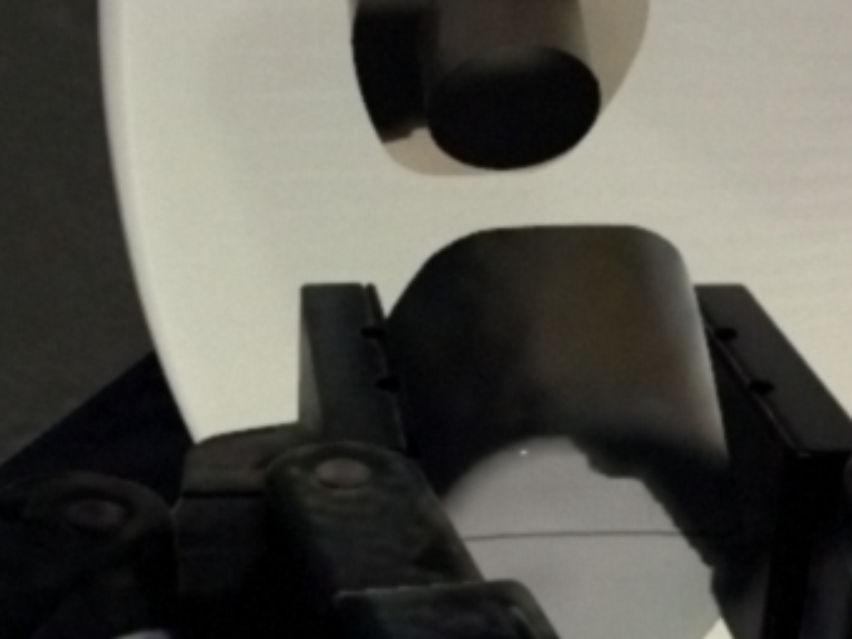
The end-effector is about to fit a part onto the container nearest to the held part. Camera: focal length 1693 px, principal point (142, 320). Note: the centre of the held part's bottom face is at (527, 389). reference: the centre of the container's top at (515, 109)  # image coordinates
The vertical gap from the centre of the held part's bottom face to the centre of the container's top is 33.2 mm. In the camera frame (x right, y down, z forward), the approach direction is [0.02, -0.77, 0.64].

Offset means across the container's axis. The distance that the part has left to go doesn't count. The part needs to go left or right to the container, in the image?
Right

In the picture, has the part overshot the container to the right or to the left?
It has overshot to the left.

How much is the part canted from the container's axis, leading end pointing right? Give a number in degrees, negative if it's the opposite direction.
-1

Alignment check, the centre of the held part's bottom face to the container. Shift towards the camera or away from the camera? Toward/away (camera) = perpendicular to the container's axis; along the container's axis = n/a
Towards

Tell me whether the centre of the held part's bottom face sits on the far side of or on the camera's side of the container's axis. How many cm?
Far side, 0.41 cm

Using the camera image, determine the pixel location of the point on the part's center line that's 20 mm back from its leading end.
(559, 570)

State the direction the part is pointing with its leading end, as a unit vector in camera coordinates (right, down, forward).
[0.01, -0.76, 0.65]

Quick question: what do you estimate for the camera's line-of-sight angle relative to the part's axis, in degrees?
53°

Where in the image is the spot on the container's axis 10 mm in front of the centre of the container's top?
(527, 178)

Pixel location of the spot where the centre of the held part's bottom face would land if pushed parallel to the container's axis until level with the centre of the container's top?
(488, 142)

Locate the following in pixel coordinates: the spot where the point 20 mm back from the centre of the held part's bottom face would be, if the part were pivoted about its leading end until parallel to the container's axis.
(556, 572)

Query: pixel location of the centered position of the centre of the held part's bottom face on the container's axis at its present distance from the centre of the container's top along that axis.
(558, 358)
